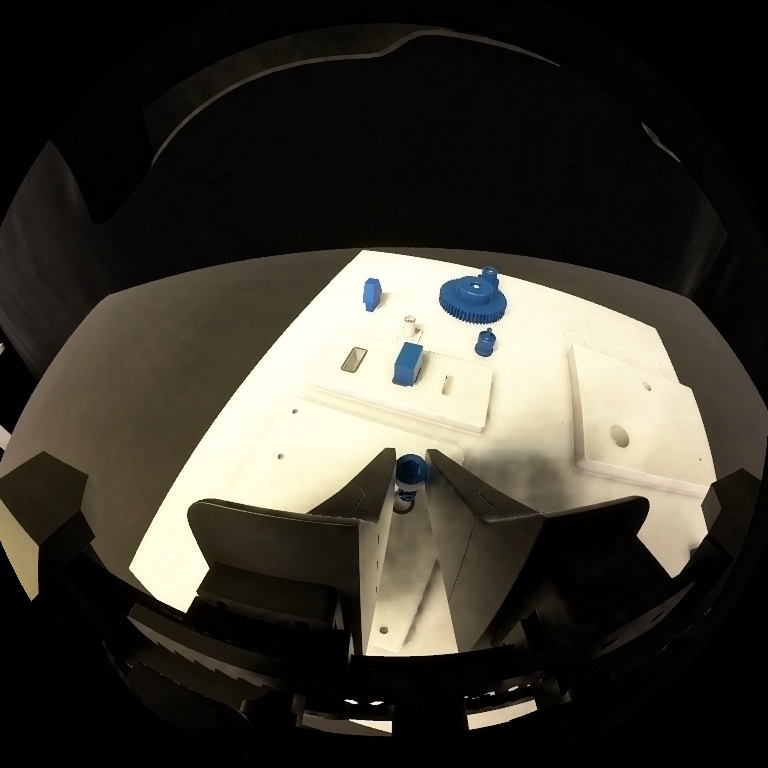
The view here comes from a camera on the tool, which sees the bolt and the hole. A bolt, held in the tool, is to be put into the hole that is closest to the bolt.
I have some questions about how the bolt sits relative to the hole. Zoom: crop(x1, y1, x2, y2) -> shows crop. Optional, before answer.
crop(360, 450, 460, 550)
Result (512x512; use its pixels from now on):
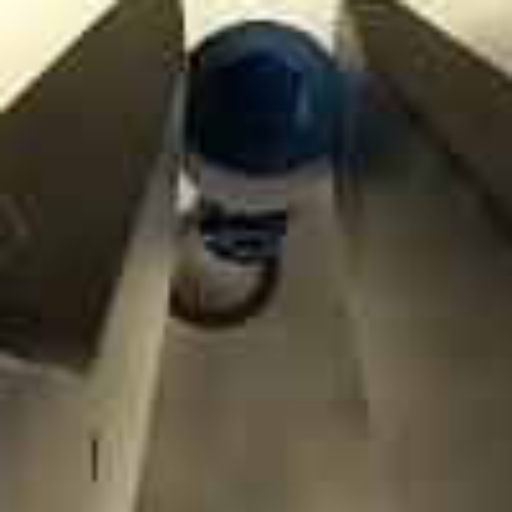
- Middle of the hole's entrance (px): [214, 266]
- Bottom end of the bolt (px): [241, 220]
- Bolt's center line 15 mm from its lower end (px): [250, 161]
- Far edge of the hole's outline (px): [220, 223]
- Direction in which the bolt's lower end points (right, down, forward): [0.02, 0.65, 0.76]
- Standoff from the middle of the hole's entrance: 10.9 mm
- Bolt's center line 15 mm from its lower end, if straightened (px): [250, 164]
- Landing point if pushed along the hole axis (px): [236, 254]

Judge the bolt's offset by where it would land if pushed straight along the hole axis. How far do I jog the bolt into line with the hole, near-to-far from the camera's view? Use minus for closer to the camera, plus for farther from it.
-1.5 mm

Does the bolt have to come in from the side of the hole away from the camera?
Yes

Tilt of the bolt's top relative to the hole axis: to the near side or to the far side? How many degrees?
Far side, 1°
